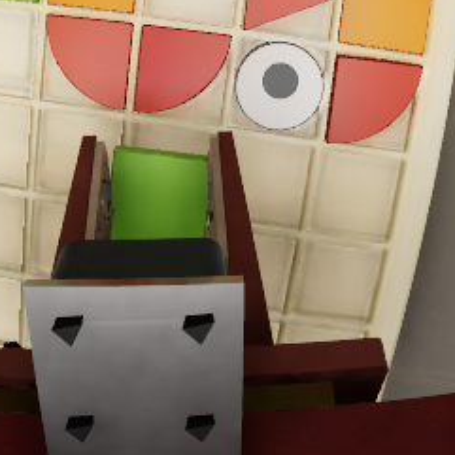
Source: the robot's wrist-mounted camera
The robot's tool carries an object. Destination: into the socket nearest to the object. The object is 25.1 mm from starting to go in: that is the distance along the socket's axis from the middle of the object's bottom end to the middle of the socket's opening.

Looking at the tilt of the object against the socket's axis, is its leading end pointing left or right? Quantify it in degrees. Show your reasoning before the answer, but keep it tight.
Leading end at (159, 197)
10 mm back along its center line: (158, 210)
If it were straight, that would be at (154, 210)
The difference has a component of 3.1 px right
At about 3.98 px/mm, that's 3.1 / 3.98 = 0.8 mm
Its rear end leans asin(0.8 / 10) = 5° that way, so its leading end points left
Answer: left, 5°

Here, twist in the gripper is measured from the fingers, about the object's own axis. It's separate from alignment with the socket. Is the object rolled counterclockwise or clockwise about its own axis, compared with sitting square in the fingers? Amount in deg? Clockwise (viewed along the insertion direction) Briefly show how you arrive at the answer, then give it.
Across its leading end, its midline runs from (110, 192) to (208, 203)
Square in the fingers, that would run from (110, 199) to (208, 196)
So it's rolled about 9° clockwise
Answer: clockwise, 9°
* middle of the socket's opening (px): (168, 171)
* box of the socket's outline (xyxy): [121, 122, 218, 220]
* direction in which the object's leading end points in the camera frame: [0.04, -0.19, 0.98]
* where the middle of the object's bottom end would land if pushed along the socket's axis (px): (168, 172)
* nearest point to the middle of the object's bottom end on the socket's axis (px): (159, 197)
